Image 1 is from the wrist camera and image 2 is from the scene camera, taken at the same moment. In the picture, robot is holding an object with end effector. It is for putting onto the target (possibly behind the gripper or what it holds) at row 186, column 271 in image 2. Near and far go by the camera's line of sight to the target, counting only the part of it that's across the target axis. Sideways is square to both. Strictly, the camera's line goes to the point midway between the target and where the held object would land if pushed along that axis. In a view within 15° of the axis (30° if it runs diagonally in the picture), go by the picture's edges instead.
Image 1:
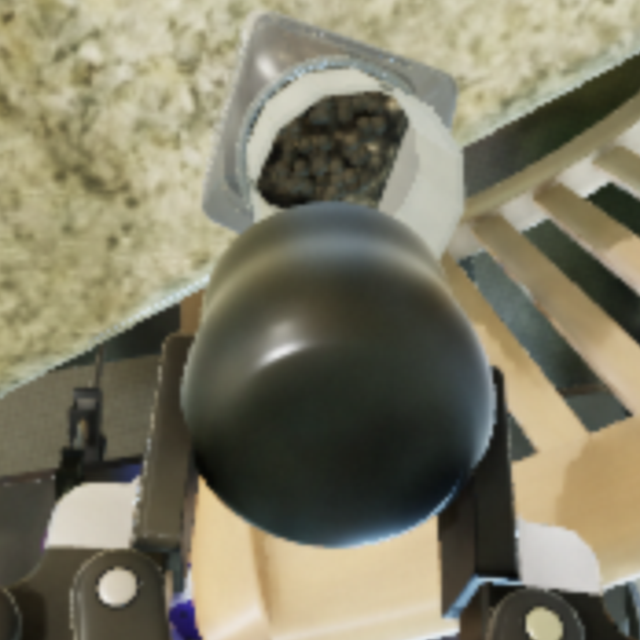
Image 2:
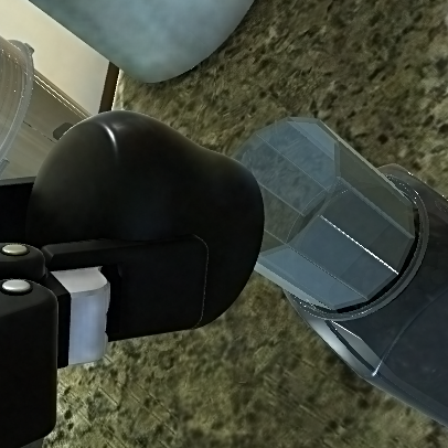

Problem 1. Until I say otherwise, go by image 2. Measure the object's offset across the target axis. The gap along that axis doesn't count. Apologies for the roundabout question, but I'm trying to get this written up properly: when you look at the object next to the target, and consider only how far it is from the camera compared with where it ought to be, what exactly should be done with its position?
Move it closer to the camera

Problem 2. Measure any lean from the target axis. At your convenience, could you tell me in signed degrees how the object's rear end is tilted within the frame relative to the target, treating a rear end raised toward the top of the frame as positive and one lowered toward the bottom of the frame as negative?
-9.6°

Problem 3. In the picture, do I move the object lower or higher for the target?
Move it higher in the picture.

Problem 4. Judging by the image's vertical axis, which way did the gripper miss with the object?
Down

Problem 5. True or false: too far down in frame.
True
